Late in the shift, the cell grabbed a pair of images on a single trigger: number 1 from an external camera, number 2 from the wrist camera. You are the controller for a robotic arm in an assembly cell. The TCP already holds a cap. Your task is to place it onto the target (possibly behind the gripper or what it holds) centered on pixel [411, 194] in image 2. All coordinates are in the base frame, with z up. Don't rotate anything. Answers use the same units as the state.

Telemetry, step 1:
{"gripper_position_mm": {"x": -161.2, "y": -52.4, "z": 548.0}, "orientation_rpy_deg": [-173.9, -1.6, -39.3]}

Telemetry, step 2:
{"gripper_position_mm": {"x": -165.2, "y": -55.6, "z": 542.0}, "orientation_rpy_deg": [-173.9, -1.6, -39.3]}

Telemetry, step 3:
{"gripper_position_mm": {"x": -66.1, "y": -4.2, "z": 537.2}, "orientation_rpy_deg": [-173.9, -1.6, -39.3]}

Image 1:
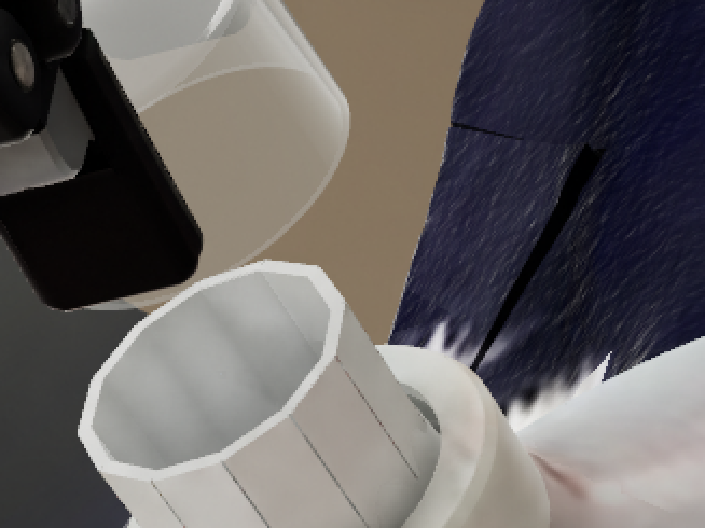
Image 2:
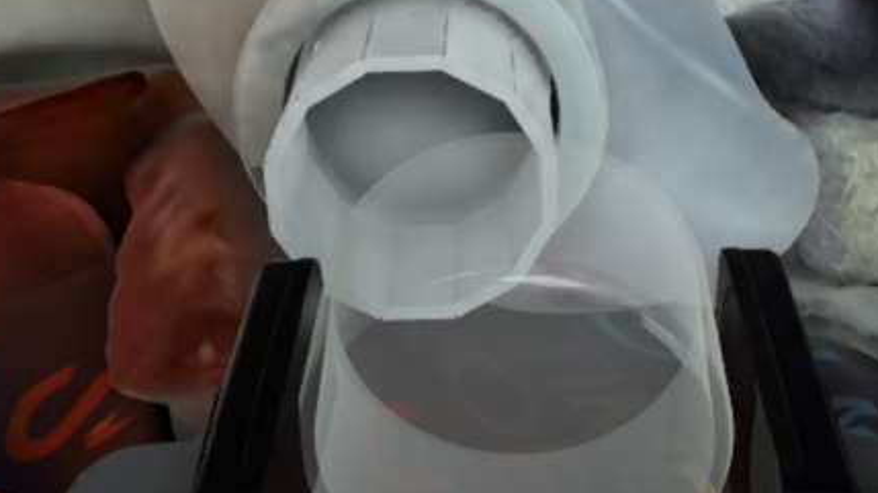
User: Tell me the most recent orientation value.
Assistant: [-173.9, -1.6, -39.3]

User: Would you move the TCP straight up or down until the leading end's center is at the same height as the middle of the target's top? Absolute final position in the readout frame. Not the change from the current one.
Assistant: {"x": -66.1, "y": -4.2, "z": 517.8}

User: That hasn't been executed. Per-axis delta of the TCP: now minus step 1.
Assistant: {"x": 95.1, "y": 48.2, "z": -10.8}

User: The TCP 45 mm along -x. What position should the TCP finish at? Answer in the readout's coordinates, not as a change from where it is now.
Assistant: {"x": -111.1, "y": -4.2, "z": 537.2}
